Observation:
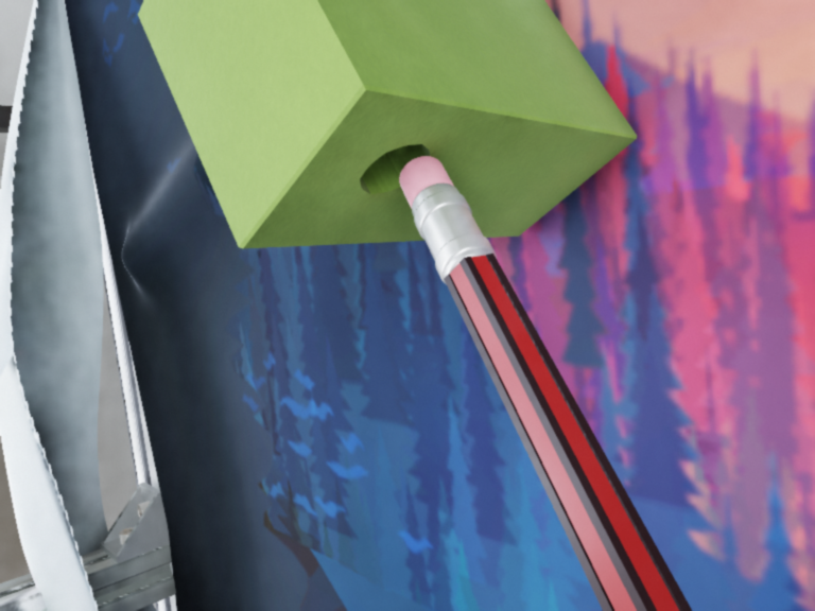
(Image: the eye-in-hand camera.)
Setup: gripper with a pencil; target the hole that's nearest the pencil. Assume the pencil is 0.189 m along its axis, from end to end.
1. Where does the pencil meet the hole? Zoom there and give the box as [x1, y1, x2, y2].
[270, 80, 530, 340]
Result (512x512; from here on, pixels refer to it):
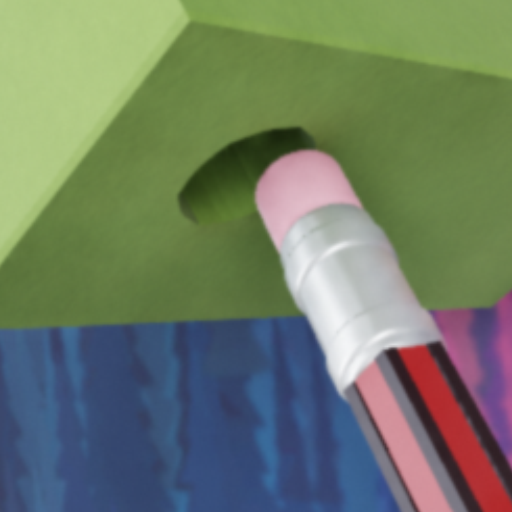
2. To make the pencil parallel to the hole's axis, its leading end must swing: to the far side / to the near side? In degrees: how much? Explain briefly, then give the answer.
If it were straight, the pencil would be seen about 64° from end-on
It's seen about 44° from end-on
Its tail end leans 64 - 44 = 20° to the near side, so its leading end points to the far side
=> Near side, 20°
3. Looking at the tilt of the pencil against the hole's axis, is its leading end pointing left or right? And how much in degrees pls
Right, 1°
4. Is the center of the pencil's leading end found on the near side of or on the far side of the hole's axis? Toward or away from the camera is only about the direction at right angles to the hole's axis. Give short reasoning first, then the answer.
Leading end at (295, 182), hole at (248, 177)
Gap along the axis ≈ 1.0 mm
Pushed straight in, it lands at (290, 172)
Its miss has a component of 15.8 px to the far side
Scale that way ≈ 5.9 px/mm
Offset = 15.8 / 5.9 = 2.7 mm
=> Far side
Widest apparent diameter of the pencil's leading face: 92 px
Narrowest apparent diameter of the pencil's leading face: 66 px
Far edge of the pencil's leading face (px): (310, 210)
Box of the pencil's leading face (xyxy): [252, 144, 338, 217]
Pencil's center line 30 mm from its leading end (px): (445, 469)
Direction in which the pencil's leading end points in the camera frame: [-0.31, -0.74, 0.59]
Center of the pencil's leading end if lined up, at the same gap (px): (253, 187)
